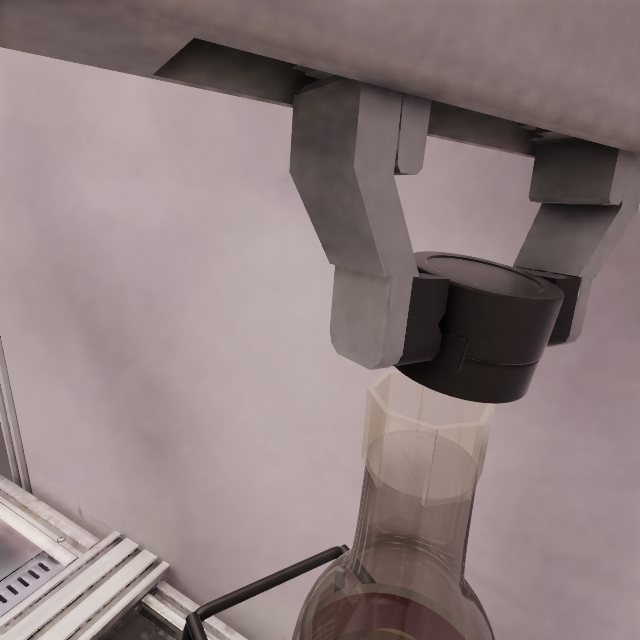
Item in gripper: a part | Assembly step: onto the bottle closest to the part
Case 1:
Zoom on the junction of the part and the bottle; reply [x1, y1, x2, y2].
[300, 180, 620, 500]
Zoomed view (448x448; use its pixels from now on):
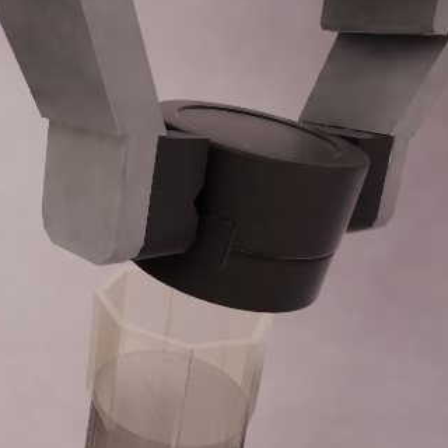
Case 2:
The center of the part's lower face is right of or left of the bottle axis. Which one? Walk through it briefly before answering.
Bottom at [216, 260], bottle at [183, 300]
Gap along the axis ≈ 6.2 mm
Pushed straight on, it lands at [210, 292]
Its miss has a component of 26.2 px right
Scale that way ≈ 6.16 px/mm
Offset = 26.2 / 6.16 = 4.3 mm
=> Right
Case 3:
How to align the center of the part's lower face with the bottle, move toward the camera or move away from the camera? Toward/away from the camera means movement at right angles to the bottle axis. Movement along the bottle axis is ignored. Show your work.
Bottom at [216, 260], bottle at [183, 300]
Gap along the axis ≈ 6.2 mm
Pushed straight on, it lands at [210, 292]
Its miss has a component of 12.5 px away from the camera
Scale that way ≈ 2.74 px/mm
Offset = 12.5 / 2.74 = 4.6 mm
=> Toward
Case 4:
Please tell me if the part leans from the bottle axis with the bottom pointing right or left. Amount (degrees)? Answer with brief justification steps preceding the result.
Bottom at [216, 260]
20 mm back along its center line: [250, 147]
If it were straight, that would be at [234, 145]
The difference has a component of 16.6 px right
At about 6.67 px/mm, that's 16.6 / 6.67 = 2.5 mm
Its upper end leans asin(2.5 / 20) = 7° that way, so its bottom points left
=> 7° left
